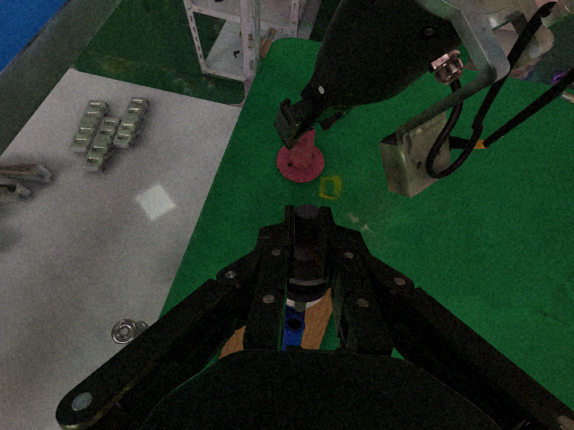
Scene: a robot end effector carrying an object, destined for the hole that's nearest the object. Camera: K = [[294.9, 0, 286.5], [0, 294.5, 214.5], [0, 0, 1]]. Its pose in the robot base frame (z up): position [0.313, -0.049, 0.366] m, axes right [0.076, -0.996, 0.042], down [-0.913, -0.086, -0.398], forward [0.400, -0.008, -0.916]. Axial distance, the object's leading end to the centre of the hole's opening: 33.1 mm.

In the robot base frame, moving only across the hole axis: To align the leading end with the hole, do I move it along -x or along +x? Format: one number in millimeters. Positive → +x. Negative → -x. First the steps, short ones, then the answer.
Move right ≈ -1.4 mm, along [-0.18, -0.98, 0.05]
Move to the far side ≈ 8.3 mm, along [0.86, -0.18, -0.47]
x: -1.4 × -0.18 + 8.3 × 0.86 = 7.4 mm
So: +7.4

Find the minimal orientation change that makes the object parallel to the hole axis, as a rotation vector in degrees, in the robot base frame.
[4, -5, -2]

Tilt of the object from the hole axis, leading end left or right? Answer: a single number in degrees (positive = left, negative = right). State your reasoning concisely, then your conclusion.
Leading end at (299, 307)
50 mm back along its center line: (304, 251)
If it were straight, that would be at (311, 257)
The difference has a component of 8.4 px left
At about 1.73 px/mm, that's 8.4 / 1.73 = 4.9 mm
Its rear end leans asin(4.9 / 50) = 6° that way, so its leading end points right
So: -6

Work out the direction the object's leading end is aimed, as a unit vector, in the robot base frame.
[-0.54, -0.05, -0.84]

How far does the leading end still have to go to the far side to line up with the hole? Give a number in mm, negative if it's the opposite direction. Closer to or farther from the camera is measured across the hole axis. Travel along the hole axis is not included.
+8.3

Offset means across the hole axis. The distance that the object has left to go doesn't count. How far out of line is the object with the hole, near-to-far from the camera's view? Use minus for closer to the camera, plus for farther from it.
-8.3 mm

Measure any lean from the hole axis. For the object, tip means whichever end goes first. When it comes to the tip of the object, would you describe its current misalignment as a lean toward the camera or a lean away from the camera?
Toward

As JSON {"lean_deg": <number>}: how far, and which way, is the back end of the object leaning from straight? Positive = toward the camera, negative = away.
{"lean_deg": -4}

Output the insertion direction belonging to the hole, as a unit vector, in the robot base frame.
[-0.47, 0.04, -0.88]
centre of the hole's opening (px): (294, 323)
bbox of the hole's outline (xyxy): [288, 318, 300, 328]
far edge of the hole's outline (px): (295, 318)
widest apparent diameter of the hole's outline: 11 px
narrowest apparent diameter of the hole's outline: 10 px
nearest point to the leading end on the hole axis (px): (300, 297)
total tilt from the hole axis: 7 degrees
